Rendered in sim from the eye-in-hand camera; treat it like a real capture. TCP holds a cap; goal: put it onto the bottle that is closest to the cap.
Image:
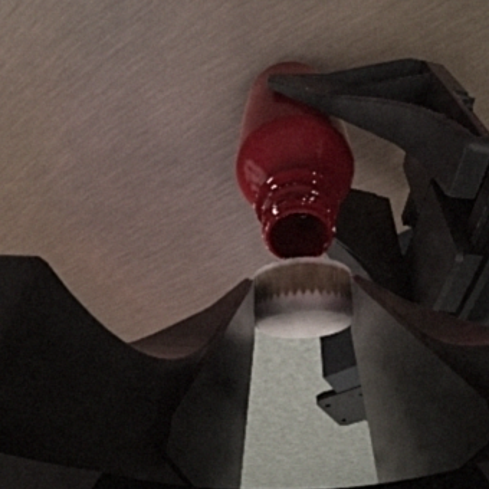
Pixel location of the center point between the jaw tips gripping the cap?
(298, 287)
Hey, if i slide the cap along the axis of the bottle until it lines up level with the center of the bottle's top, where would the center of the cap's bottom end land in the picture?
(298, 225)
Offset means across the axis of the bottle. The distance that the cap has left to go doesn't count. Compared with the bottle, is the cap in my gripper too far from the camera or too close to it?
It's too close to the camera.
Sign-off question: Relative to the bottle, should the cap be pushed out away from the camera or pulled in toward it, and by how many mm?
Out away from the camera, 5 mm
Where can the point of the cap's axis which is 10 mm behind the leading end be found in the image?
(303, 309)
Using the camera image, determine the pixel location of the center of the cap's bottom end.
(301, 278)
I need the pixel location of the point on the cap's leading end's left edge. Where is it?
(252, 281)
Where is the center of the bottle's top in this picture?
(299, 237)
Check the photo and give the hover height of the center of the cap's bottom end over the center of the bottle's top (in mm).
27
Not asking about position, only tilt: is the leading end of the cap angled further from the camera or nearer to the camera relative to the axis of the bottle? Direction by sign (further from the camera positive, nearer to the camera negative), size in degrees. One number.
-24
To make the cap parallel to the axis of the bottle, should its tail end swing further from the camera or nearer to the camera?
Nearer
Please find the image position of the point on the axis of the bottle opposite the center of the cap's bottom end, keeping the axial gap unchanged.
(302, 290)
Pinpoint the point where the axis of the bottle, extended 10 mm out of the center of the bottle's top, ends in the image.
(300, 255)
